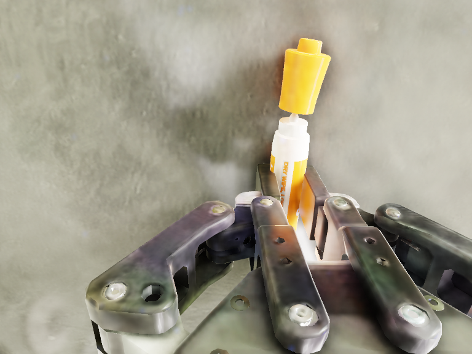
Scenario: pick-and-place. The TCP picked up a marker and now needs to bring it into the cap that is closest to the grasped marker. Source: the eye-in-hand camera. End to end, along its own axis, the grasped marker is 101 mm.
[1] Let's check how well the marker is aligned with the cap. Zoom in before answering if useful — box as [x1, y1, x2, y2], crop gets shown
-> [240, 70, 360, 190]
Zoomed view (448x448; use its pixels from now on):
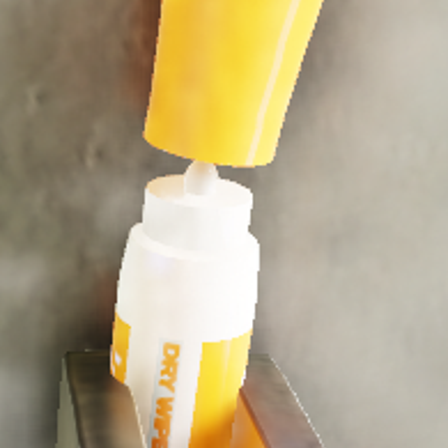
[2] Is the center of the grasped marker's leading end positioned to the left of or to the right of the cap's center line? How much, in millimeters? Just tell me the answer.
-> Left, 0.2 mm
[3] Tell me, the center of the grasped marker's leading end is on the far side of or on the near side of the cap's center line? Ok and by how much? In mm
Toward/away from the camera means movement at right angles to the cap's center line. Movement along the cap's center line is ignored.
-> Near side, 0.4 mm
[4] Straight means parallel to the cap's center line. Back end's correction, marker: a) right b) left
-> b
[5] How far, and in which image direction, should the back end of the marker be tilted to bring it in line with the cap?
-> 5.0° to the left
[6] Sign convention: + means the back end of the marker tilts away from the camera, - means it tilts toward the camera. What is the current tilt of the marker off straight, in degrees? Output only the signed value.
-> +2.1
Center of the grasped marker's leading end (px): (203,159)
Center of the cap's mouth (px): (208,146)
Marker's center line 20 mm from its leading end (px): (183,313)
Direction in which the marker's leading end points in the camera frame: [0.04, -0.88, -0.47]
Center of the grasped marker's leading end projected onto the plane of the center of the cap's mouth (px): (206,146)
